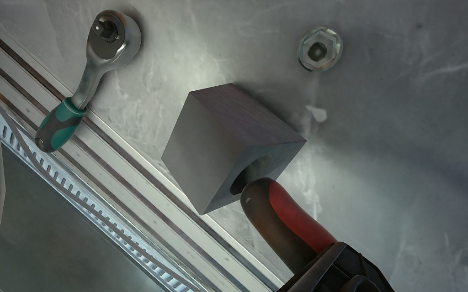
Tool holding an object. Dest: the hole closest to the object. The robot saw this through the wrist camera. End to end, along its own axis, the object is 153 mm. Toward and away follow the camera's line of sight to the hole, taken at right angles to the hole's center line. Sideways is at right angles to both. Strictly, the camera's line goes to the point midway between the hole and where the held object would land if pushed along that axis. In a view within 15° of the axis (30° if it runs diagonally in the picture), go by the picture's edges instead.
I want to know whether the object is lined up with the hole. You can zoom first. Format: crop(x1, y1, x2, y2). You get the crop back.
crop(170, 110, 340, 280)
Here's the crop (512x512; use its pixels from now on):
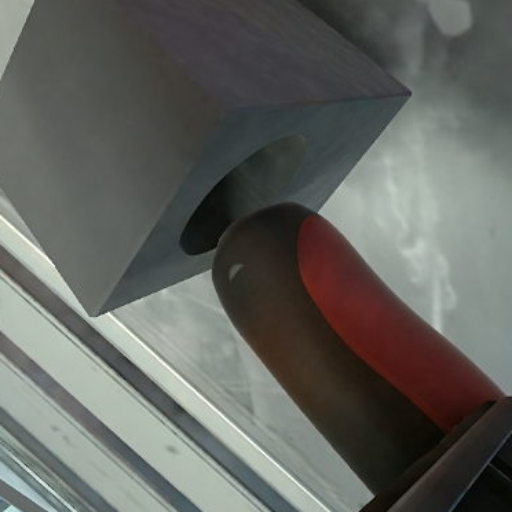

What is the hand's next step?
Move the object 3.6 mm to the right. Then slide it straight in.

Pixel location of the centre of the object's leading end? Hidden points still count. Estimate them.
(239, 226)

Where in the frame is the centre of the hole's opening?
(245, 197)

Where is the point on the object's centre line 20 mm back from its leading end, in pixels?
(338, 335)

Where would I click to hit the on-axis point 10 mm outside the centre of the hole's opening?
(291, 246)

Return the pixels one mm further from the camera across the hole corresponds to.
2.1

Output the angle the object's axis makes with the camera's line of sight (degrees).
75

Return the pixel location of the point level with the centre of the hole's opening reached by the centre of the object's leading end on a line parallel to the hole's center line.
(227, 213)

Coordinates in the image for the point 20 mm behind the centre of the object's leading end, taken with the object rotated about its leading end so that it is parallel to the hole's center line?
(337, 335)

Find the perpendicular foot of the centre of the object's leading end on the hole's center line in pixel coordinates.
(257, 209)
